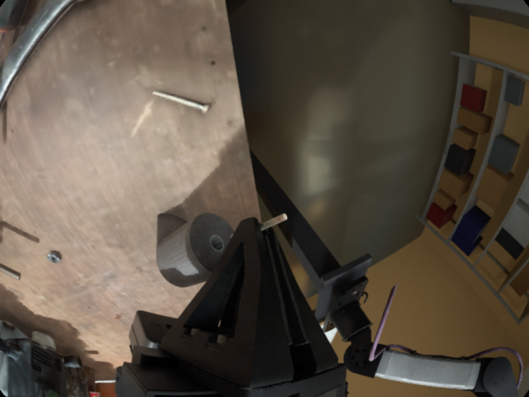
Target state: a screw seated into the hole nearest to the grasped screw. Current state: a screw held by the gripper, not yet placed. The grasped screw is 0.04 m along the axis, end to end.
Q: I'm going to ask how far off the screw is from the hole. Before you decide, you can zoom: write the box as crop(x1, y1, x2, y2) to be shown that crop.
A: crop(190, 200, 290, 300)
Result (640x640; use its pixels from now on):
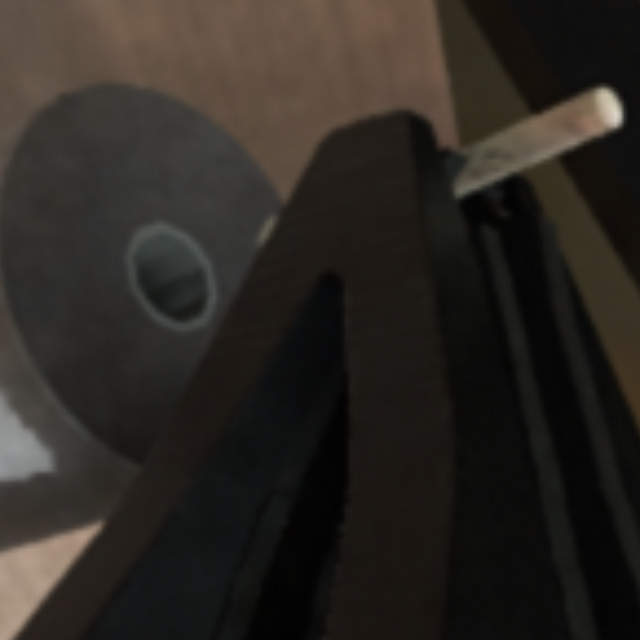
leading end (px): (284, 251)
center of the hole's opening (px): (172, 276)
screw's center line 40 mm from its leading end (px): (605, 107)
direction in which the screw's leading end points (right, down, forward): [-0.70, 0.39, 0.60]
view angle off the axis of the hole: 45 degrees
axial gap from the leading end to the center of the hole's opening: 17.1 mm
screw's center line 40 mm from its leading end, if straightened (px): (629, 84)
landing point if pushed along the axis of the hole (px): (171, 304)
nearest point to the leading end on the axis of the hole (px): (284, 222)

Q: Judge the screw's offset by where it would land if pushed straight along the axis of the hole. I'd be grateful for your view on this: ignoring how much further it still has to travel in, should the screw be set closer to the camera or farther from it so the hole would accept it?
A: farther

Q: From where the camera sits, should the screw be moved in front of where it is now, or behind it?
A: behind

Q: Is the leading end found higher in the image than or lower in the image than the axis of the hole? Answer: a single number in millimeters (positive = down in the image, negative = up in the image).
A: 2.5

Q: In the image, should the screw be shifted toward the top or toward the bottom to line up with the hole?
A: Toward the top

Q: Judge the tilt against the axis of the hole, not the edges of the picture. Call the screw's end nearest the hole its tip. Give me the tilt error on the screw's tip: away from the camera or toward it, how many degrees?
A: Away from the camera, 7°

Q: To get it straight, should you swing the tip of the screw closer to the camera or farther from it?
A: closer
